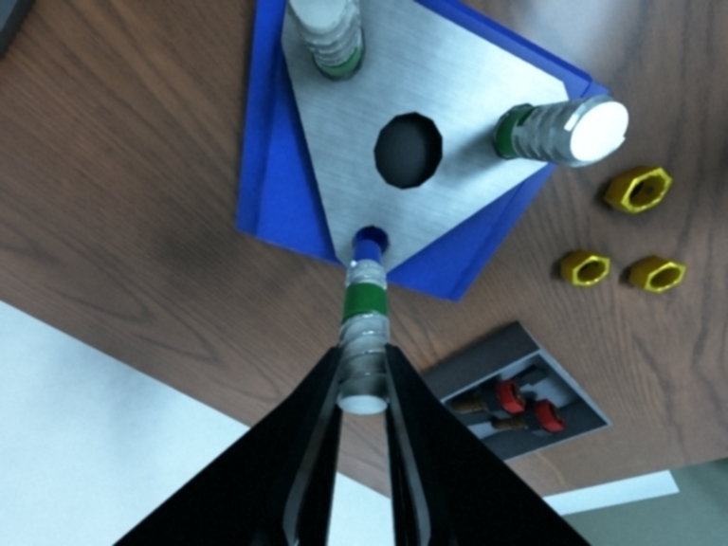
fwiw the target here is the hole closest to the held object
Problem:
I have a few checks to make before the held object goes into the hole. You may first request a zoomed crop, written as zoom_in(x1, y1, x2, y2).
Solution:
zoom_in(290, 180, 430, 320)
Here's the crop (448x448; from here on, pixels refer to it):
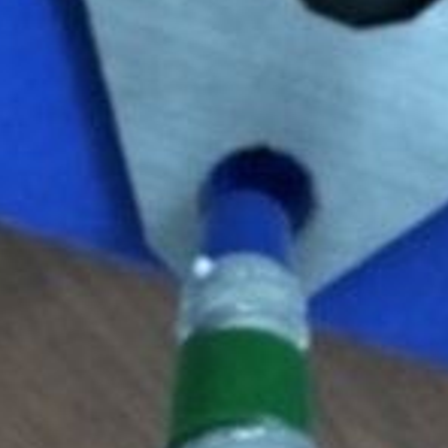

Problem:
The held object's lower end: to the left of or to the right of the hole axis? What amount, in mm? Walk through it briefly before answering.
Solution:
Leading end at (246, 218), hole at (258, 201)
Gap along the axis ≈ 5.7 mm
Pushed straight in, it lands at (246, 206)
Its miss has a component of 12.2 px left
Scale that way ≈ 5.24 px/mm
Offset = 12.2 / 5.24 = 2.3 mm
Answer: Left, 2.3 mm

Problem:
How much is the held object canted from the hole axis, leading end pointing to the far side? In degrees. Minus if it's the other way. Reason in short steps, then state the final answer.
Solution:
Leading end at (246, 218)
30 mm back along its center line: (242, 331)
If it were straight, that would be at (244, 301)
The difference has a component of 32.1 px to the far side
At about 5.55 px/mm, that's 32.1 / 5.55 = 5.8 mm
Its tail end leans asin(5.8 / 30) = 11° that way, so its leading end points to the near side
Answer: -11

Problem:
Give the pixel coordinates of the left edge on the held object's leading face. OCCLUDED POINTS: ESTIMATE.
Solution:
(207, 218)

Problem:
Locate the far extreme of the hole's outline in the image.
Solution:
(258, 254)

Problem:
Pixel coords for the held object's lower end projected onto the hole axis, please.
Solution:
(258, 213)

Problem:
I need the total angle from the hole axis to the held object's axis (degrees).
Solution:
11 degrees
